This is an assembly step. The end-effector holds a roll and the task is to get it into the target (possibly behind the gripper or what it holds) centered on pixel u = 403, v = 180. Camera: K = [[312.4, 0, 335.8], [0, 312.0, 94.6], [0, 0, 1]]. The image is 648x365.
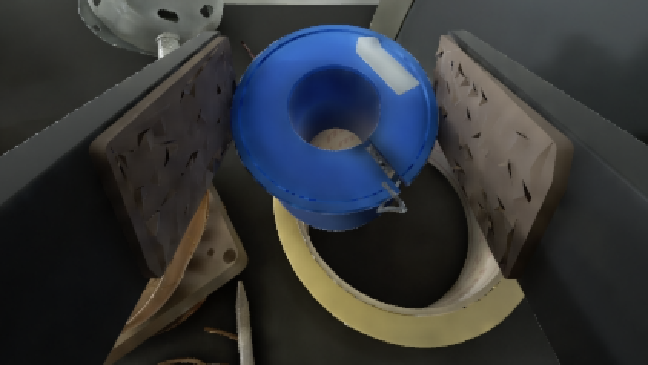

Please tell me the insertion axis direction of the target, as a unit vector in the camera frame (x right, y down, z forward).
[0.01, 0.58, 0.81]

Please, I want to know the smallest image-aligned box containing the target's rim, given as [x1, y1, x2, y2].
[297, 94, 516, 308]

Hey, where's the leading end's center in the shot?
(336, 157)

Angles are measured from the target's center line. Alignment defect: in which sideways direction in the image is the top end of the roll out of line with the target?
Right

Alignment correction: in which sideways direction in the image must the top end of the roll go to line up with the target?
Left

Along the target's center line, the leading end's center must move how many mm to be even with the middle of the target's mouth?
8.1 mm

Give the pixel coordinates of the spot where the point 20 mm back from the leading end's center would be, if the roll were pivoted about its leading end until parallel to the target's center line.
(335, 130)

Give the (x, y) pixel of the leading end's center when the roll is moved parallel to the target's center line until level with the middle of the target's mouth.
(336, 166)

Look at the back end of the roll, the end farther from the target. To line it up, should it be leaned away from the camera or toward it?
Away

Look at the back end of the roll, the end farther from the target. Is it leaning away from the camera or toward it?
Toward it

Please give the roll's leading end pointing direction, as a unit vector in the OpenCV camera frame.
[0.01, 0.47, 0.88]

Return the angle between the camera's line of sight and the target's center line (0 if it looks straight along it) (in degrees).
23

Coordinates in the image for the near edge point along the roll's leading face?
(318, 228)

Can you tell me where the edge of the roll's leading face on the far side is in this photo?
(350, 98)

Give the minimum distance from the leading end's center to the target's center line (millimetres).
25.8
